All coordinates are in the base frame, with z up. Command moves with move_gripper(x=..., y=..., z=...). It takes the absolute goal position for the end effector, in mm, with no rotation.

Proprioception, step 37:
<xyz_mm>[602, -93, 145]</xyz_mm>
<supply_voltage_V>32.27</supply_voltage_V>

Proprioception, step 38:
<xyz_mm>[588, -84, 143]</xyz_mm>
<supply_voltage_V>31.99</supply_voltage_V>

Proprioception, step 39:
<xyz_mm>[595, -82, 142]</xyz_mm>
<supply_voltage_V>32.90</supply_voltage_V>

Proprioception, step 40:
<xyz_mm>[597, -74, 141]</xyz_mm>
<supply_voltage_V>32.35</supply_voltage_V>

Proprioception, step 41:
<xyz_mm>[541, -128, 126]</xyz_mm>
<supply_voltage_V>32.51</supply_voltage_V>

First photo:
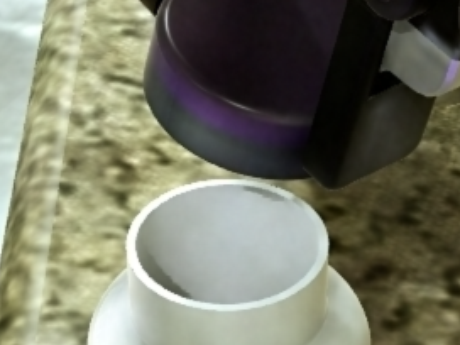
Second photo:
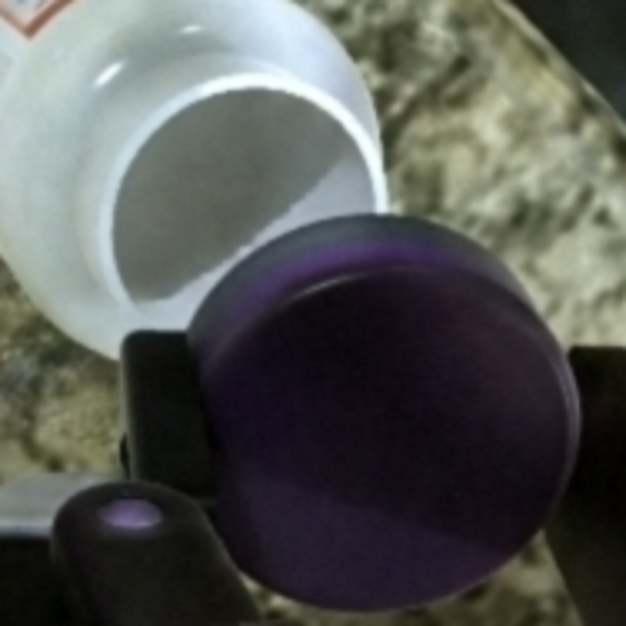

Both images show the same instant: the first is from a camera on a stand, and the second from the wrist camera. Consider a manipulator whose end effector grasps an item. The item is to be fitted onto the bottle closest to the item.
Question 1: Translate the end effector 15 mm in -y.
move_gripper(x=541, y=-143, z=126)

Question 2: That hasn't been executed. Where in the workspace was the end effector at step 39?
[595, -82, 142]

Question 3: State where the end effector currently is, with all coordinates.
[541, -128, 126]
